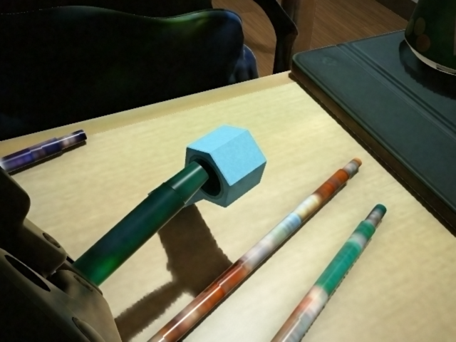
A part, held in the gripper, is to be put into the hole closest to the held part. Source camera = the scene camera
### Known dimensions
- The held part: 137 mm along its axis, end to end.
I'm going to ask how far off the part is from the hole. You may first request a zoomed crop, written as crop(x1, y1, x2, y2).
crop(110, 120, 250, 260)
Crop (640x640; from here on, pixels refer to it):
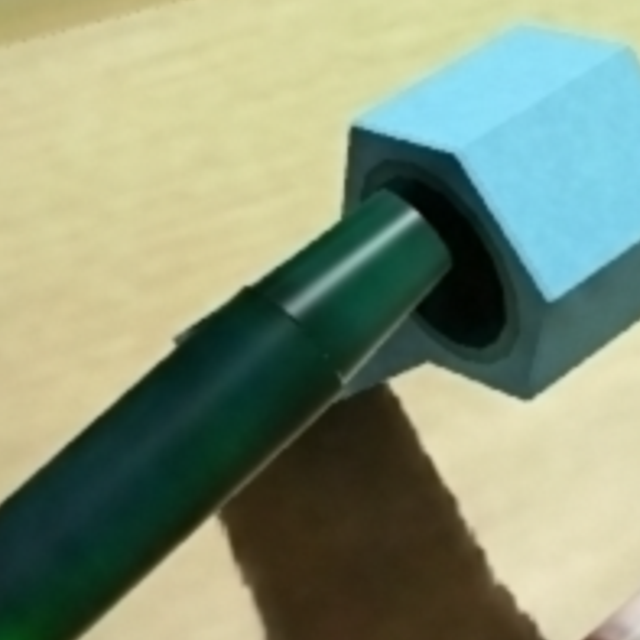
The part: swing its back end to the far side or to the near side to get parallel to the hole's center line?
near side
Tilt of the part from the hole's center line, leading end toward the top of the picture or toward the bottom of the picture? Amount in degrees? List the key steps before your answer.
Leading end at (416, 227)
30 mm back along its center line: (142, 477)
If it were straight, that would be at (118, 416)
The difference has a component of 64.5 px toward the bottom of the picture
At about 13.07 px/mm, that's 64.5 / 13.07 = 4.9 mm
Its back end leans asin(4.9 / 30) = 9° that way, so its leading end points toward the top of the picture
So: 9 degrees up
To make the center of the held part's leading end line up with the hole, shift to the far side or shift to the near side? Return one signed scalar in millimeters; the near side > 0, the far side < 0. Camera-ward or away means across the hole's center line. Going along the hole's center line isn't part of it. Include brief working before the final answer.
Leading end at (416, 227), hole at (437, 263)
Gap along the axis ≈ 2.6 mm
Pushed straight in, it lands at (439, 213)
Its miss has a component of 28.8 px to the near side
Scale that way ≈ 5.74 px/mm
Offset = 28.8 / 5.74 = 5.0 mm
So: -5.0
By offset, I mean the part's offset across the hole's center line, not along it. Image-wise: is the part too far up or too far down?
Too far up
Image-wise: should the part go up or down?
Down
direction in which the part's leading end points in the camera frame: [0.70, -0.65, 0.29]
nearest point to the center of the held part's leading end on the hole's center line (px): (415, 278)
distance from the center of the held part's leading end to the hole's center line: 6.1 mm
